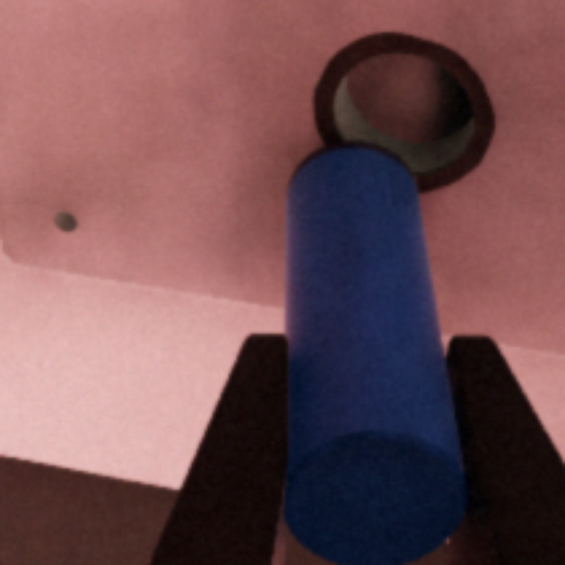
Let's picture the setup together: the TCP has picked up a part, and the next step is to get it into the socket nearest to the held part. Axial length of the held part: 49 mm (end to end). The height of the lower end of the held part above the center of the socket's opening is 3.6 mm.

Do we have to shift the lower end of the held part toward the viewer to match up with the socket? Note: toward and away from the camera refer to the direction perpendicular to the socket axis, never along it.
Yes
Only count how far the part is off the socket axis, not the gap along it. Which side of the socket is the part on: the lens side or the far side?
the far side
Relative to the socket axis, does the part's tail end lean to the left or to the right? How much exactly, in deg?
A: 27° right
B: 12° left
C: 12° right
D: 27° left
C
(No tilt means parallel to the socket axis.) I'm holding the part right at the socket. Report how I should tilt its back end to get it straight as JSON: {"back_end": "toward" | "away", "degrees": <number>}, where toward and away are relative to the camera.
{"back_end": "away", "degrees": 6}
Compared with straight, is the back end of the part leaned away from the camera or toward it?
Toward the camera
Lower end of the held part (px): [351, 195]
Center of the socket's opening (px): [403, 116]
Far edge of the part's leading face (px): [335, 249]
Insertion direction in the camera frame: [0.21, -0.45, 0.87]
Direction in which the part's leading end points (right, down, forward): [-0.02, -0.42, 0.91]
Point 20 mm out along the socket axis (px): [372, 212]
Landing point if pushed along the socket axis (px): [357, 179]
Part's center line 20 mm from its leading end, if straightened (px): [315, 299]
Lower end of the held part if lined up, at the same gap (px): [398, 132]
